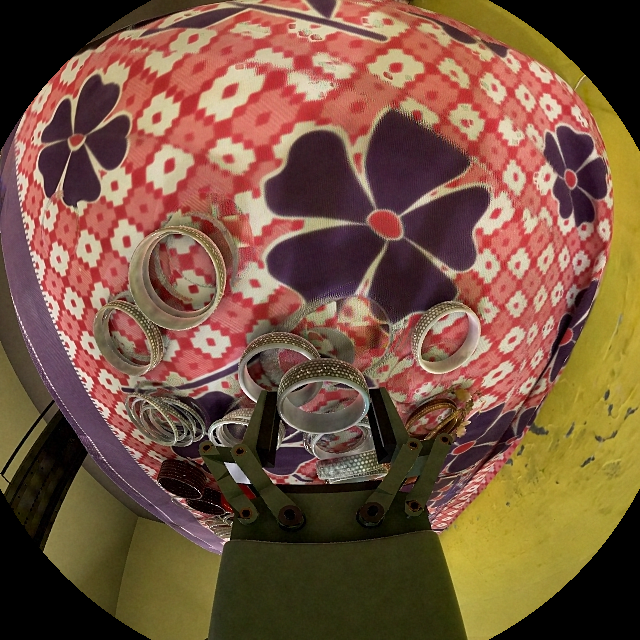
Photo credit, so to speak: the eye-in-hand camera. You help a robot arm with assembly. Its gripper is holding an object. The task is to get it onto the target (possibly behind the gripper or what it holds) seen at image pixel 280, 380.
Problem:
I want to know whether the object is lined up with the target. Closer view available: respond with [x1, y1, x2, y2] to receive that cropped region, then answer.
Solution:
[180, 240, 440, 500]
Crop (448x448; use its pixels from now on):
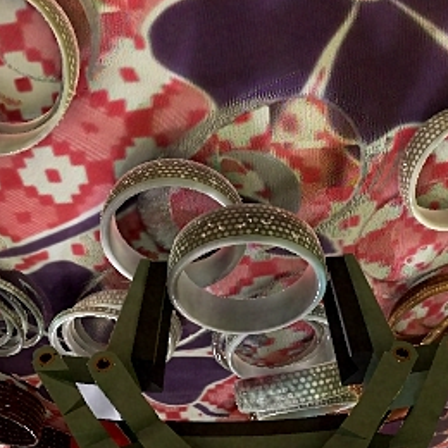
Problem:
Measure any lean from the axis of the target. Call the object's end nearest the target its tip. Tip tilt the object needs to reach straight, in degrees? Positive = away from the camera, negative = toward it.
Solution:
+6°
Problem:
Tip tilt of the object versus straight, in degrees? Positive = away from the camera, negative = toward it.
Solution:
-6°
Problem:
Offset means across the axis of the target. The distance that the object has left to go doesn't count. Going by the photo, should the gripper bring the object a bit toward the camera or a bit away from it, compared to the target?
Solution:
A bit toward the camera, 5.9 mm.
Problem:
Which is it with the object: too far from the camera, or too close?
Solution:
Too far from the camera, 5.9 mm.
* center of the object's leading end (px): [245, 258]
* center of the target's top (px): [172, 242]
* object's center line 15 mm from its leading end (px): [247, 285]
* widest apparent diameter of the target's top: 147 px
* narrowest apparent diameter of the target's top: 113 px
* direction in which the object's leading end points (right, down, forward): [-0.02, -0.52, 0.85]
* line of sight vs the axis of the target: 40°
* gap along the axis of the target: 5.6 mm
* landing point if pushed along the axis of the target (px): [244, 250]
